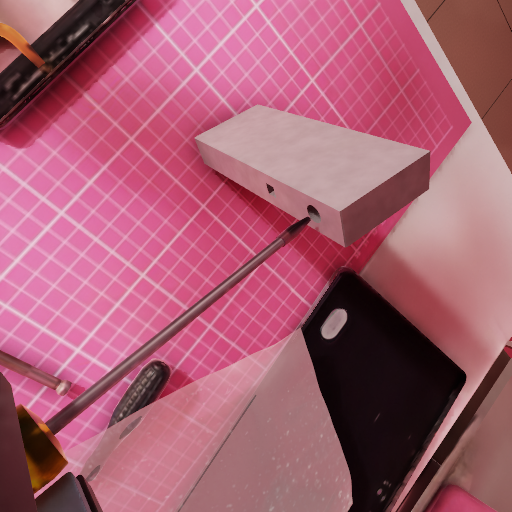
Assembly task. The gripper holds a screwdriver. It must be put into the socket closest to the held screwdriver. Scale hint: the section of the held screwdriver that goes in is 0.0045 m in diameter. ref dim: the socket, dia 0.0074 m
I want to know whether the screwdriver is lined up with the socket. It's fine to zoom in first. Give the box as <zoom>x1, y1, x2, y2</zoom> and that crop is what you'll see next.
<zoom>240, 170, 340, 270</zoom>
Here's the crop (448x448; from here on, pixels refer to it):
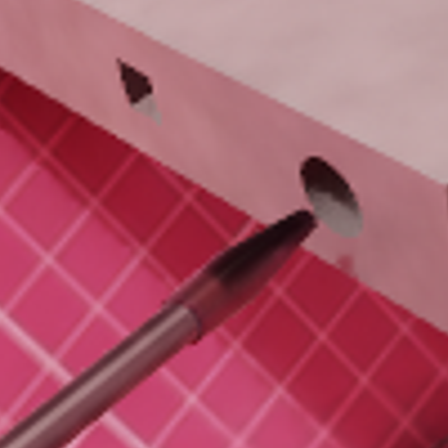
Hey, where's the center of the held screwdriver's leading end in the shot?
(306, 219)
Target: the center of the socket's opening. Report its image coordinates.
(331, 198)
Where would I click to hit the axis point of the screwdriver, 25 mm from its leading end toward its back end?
(109, 381)
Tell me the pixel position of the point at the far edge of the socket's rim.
(314, 209)
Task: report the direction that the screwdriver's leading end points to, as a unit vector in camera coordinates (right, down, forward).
[0.63, -0.51, 0.58]
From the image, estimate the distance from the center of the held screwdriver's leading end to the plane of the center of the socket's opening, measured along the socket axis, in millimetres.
2.8 mm
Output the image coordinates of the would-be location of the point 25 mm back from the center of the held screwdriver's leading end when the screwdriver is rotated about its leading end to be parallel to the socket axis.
(50, 387)
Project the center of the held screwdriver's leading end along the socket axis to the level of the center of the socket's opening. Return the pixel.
(332, 202)
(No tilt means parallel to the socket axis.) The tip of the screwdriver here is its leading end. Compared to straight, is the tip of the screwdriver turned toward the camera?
No
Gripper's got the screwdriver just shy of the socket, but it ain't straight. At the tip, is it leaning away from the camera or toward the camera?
Away
